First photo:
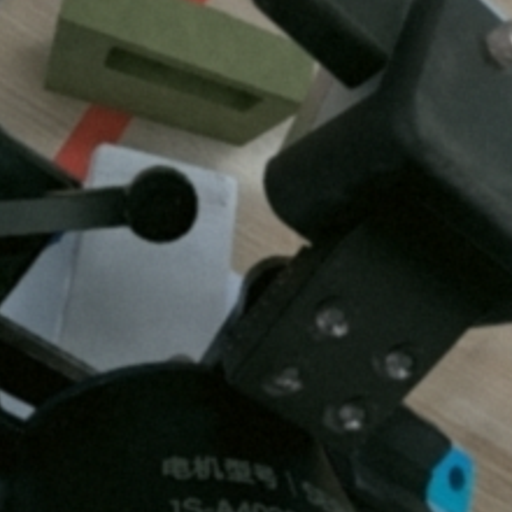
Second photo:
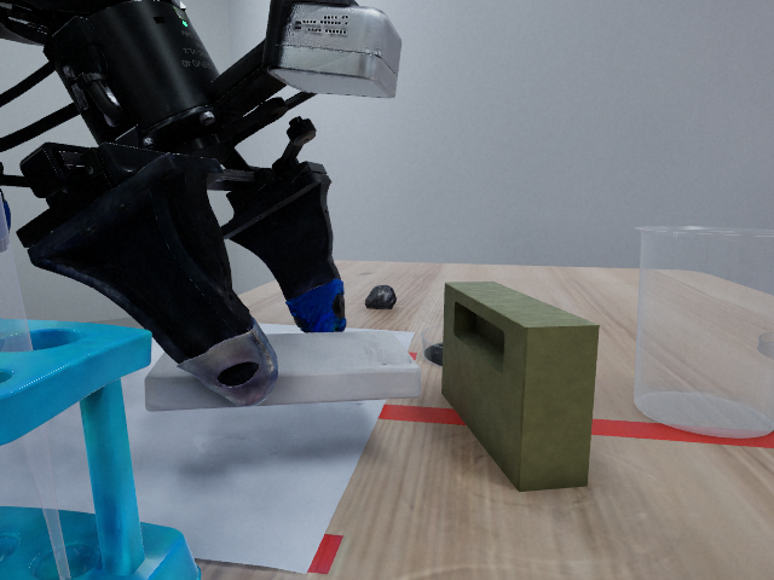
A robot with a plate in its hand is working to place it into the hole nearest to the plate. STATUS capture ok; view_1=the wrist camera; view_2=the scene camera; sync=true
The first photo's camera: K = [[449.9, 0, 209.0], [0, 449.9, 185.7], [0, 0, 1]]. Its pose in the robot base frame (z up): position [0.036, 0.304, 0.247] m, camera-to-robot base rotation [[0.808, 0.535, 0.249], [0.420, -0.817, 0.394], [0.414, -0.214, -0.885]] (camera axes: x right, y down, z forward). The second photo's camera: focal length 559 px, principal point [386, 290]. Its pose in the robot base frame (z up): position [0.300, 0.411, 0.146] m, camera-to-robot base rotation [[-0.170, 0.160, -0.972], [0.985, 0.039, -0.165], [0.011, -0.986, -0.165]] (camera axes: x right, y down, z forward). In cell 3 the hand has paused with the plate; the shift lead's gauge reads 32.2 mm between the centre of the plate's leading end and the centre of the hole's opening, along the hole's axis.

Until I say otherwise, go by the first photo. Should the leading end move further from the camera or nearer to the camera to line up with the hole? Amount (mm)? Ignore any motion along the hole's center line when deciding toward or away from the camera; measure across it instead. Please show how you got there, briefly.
The first photo: leading end at [169, 162], hole at [185, 82]
The second photo: leading end at [406, 360], hole at [475, 333]
Let g be the gap along the axis, d the offset away from the first photo's camera, and s the offset to the right in the first photo
s ≈ -1.8 mm
In the first photo it looks 33.4 mm out along the axis: 0.87 g + 0.49 d = 33.4
In the second photo it looks 10.9 mm across the axis (down is positive): 1.0 d - 0.05 s = 10.9
Solving: g = 32.3 mm, d = 10.8 mm
Answer: 10.8 mm nearer
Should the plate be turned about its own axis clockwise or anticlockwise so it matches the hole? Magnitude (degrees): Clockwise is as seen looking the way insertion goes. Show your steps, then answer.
Across its leading end, its midline runs from [97, 143] to [233, 178]
Matched to the hole, that would run from [97, 143] to [233, 178]
So it's rolled about 0°
Answer: 0°
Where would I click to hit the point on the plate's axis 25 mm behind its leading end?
[160, 220]
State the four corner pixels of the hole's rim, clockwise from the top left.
[112, 45], [265, 98], [245, 113], [102, 66]
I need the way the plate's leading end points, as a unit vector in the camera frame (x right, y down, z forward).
[0.11, -0.95, 0.29]
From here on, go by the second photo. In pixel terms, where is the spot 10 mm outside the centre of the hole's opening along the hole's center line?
[454, 334]
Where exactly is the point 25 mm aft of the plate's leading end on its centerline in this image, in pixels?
[349, 362]
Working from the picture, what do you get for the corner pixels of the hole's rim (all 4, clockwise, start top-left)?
[454, 300], [504, 331], [502, 375], [453, 334]
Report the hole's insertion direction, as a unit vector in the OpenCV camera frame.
[0.98, -0.02, 0.17]
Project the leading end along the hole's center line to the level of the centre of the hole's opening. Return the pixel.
[476, 357]
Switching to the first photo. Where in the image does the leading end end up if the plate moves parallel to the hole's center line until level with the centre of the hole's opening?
[179, 94]
